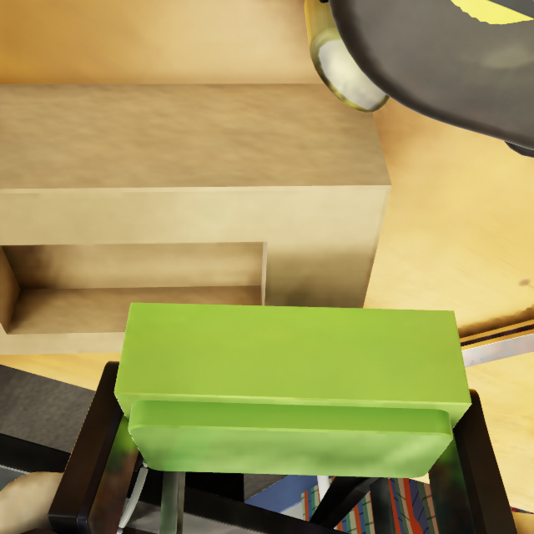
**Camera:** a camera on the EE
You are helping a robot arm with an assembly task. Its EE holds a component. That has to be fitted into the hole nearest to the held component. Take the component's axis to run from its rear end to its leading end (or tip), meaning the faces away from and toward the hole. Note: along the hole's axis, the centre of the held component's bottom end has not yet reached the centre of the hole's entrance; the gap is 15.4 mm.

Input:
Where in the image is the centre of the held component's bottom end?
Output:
(288, 344)
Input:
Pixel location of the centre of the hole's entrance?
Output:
(126, 291)
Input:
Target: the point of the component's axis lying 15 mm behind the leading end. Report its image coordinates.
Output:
(287, 409)
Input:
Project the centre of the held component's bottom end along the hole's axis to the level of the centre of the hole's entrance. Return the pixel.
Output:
(284, 289)
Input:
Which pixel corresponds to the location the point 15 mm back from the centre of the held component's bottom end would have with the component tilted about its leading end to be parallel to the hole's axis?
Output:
(292, 406)
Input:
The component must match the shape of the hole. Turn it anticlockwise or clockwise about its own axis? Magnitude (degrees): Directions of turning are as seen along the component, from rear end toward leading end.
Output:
1° clockwise
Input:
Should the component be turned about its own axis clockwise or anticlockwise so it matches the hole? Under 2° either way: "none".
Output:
none
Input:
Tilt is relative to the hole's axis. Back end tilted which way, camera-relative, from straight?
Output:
Away from the camera.
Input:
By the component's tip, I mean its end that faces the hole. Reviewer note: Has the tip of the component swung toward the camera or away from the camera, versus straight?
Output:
The tip has swung 6° toward the camera.
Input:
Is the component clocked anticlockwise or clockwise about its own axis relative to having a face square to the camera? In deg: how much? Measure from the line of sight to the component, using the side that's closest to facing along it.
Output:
2° clockwise
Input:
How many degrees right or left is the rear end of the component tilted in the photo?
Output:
3° left.
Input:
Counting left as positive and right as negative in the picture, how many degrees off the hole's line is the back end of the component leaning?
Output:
3°
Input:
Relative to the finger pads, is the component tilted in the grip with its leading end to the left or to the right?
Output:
Left
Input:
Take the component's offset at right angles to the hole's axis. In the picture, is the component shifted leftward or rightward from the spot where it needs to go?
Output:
It's shifted rightward.
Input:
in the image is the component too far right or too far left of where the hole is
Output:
too far right
